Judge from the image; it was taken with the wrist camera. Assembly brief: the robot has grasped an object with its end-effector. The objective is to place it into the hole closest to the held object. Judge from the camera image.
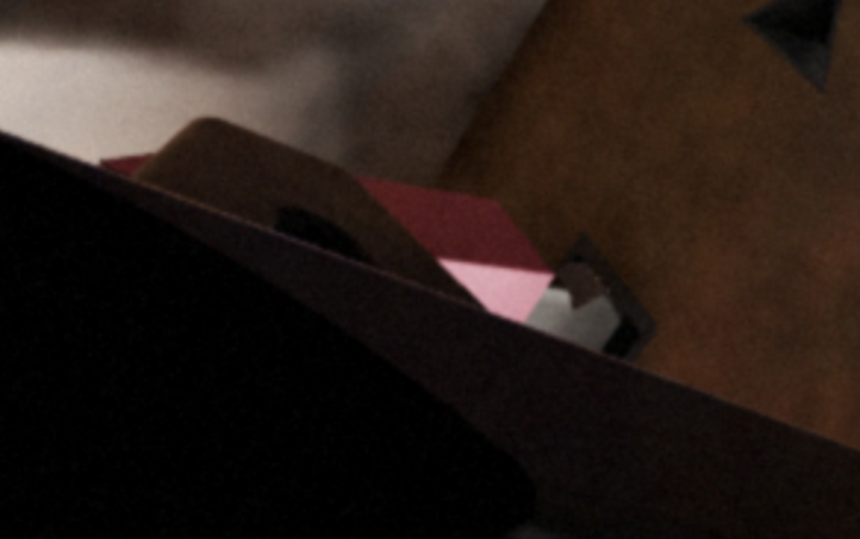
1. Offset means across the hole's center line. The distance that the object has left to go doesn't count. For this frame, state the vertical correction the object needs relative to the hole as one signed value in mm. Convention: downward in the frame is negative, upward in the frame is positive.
-4.1 mm

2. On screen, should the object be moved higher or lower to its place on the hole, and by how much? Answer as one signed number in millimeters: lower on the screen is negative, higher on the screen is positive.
-4.1 mm

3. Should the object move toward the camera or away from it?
away

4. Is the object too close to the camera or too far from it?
Too close
